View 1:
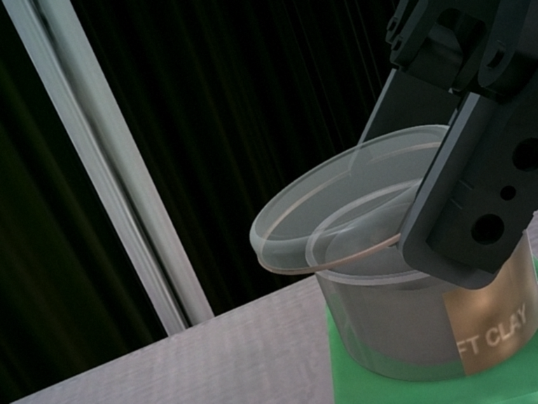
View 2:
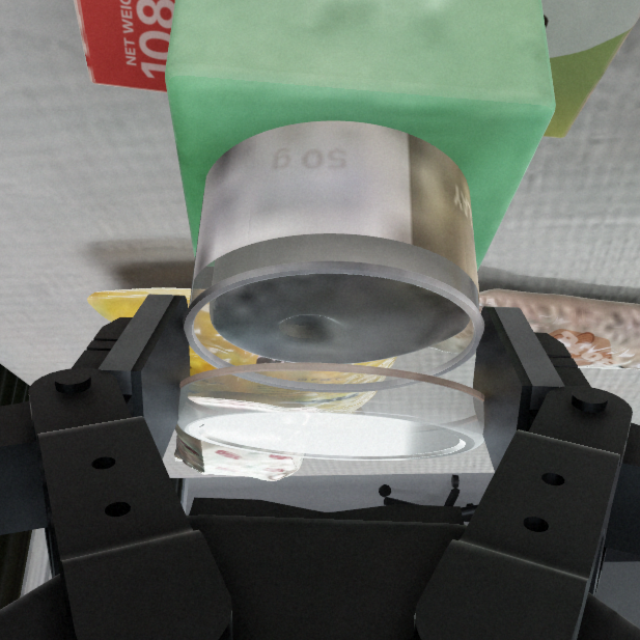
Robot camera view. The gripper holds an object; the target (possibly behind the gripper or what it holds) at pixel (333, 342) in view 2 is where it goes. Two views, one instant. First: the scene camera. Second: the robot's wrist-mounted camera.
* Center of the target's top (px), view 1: [406, 219]
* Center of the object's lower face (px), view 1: [361, 204]
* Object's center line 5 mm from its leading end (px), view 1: [353, 189]
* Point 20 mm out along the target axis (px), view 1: [385, 152]
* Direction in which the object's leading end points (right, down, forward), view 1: [0.47, 0.84, 0.26]
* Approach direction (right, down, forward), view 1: [0.35, 0.88, 0.31]
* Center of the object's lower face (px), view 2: [333, 401]
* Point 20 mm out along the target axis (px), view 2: [332, 440]
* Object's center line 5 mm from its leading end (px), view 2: [332, 425]
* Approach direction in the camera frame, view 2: [0.01, -0.90, 0.44]
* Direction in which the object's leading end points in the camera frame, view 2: [0.05, -0.95, 0.31]
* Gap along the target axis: 9 mm
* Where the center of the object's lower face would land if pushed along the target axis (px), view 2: [333, 362]
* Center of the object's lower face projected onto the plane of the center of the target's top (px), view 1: [370, 232]

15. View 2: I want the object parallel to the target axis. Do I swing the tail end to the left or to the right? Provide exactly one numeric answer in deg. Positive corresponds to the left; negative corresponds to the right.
-2

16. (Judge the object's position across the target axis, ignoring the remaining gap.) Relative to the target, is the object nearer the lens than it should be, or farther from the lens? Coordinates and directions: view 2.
Farther

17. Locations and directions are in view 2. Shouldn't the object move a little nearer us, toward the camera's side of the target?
Yes

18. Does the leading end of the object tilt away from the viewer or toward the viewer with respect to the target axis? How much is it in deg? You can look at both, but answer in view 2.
8° toward

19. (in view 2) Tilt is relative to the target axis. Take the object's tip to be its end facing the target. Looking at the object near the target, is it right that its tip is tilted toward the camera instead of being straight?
Yes

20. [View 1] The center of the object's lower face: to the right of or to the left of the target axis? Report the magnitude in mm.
10 mm left

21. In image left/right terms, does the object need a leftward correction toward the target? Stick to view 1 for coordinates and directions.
No

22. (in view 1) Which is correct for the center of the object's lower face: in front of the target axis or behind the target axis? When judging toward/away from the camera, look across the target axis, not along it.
In front
